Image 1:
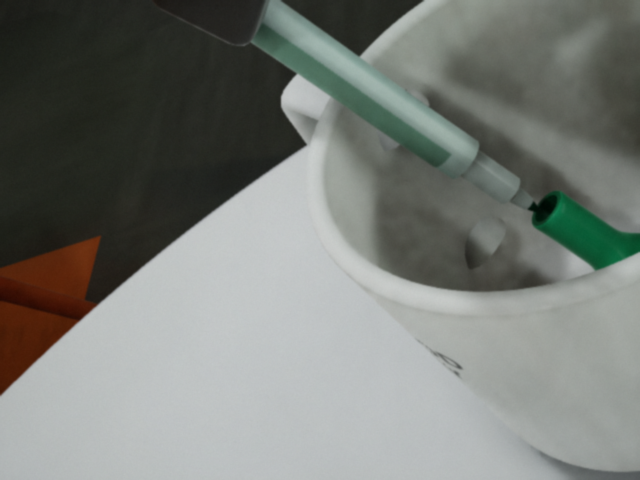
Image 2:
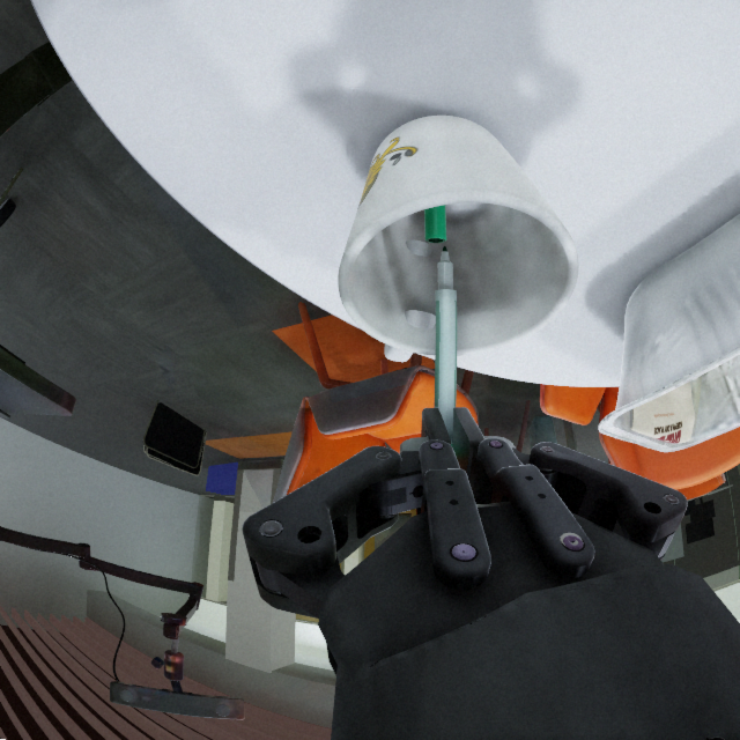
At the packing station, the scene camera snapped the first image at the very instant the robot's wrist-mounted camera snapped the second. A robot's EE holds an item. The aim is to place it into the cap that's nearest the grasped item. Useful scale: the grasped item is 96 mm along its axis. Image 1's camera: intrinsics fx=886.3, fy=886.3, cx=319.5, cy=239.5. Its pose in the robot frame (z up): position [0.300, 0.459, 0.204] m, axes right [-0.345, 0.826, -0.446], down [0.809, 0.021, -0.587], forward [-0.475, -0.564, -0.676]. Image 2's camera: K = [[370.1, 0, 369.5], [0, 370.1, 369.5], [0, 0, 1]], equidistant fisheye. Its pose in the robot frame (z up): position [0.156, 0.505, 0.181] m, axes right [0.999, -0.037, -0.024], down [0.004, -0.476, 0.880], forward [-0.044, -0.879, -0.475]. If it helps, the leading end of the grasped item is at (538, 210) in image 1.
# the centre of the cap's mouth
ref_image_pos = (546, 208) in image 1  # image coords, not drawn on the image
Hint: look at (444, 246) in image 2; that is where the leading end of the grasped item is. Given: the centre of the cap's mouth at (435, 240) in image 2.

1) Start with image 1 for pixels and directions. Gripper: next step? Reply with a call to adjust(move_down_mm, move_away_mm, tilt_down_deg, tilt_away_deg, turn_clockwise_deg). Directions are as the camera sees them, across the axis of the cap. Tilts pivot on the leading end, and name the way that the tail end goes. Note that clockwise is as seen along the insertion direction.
adjust(-1.4, 4.2, 0, 0, 0)
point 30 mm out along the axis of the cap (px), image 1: (443, 138)
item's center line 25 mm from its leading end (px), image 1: (451, 151)
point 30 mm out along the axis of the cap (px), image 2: (437, 302)
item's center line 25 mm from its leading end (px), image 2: (445, 298)
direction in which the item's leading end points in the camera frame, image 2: [0.00, -1.00, -0.06]
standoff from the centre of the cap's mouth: 0.33 cm
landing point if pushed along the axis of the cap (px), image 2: (444, 239)
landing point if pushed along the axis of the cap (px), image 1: (549, 218)
